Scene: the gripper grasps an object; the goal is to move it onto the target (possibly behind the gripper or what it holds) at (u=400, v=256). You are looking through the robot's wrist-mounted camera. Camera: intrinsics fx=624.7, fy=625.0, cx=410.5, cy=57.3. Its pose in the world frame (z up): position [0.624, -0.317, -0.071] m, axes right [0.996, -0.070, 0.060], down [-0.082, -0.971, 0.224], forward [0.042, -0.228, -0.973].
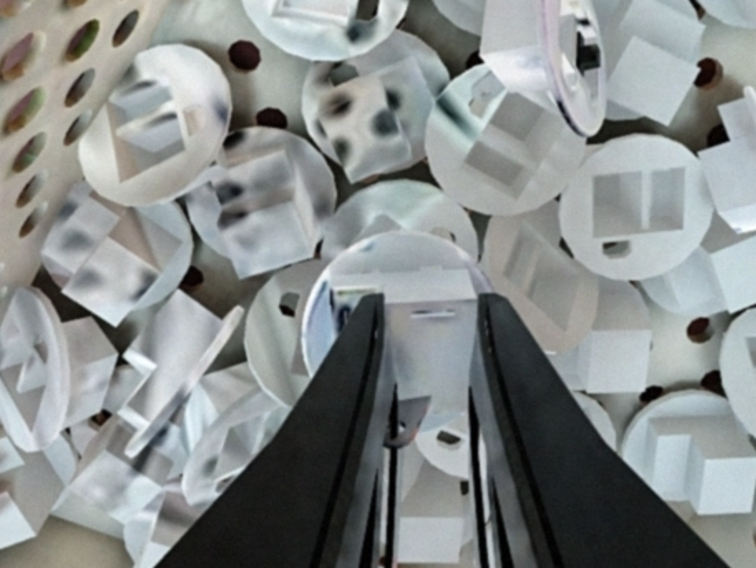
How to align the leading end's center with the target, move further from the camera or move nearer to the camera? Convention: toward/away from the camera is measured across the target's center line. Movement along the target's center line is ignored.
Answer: Further
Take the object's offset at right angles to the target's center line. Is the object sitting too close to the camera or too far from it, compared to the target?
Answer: Too close
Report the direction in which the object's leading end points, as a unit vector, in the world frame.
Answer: [-0.01, -0.25, -0.97]
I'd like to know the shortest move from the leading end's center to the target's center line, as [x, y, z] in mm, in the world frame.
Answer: [0.5, -2.1, 0.0]
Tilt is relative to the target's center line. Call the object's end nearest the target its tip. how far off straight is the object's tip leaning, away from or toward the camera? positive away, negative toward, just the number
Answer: +15°
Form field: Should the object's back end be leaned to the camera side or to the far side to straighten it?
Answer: The back end should be leaned 15° to the far side.
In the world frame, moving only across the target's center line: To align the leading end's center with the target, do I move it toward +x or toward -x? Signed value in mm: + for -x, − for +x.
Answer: -0.5
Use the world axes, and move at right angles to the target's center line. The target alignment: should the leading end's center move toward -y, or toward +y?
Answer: -y
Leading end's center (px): [402, 327]
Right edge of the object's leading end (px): [499, 317]
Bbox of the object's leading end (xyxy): [305, 229, 498, 426]
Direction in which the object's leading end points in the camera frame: [-0.05, 0.03, 1.00]
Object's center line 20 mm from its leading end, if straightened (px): [409, 420]
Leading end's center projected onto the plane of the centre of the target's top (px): [397, 247]
